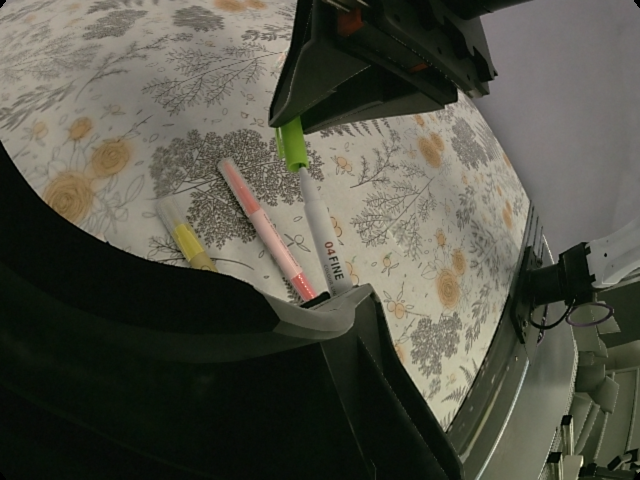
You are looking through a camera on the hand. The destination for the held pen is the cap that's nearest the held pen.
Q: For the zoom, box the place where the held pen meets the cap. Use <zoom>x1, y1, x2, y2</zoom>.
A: <zoom>240, 140, 340, 240</zoom>
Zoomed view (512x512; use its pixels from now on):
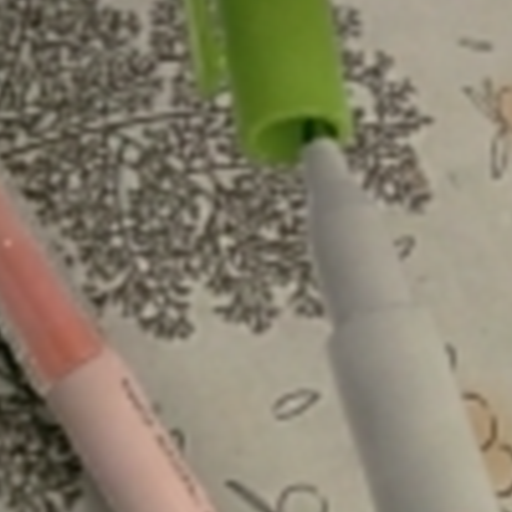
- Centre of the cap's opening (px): (296, 138)
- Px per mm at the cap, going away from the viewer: 4.9
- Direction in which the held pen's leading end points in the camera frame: [-0.29, -0.91, 0.28]
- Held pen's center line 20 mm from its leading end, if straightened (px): (342, 309)
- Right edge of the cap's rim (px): (338, 131)
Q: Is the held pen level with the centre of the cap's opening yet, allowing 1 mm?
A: Yes
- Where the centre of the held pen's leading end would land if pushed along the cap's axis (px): (308, 114)
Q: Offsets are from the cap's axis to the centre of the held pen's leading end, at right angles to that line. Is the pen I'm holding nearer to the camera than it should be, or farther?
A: It's nearer than it should be.
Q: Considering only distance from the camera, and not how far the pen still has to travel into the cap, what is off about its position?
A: It is too close to the camera
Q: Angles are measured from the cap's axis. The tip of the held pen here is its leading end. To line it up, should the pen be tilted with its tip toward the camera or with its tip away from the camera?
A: Tilt it 4° with its tip toward the camera.
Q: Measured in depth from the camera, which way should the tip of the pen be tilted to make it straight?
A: Toward the camera
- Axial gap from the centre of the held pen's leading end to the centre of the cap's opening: 0.5 mm
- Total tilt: 8°
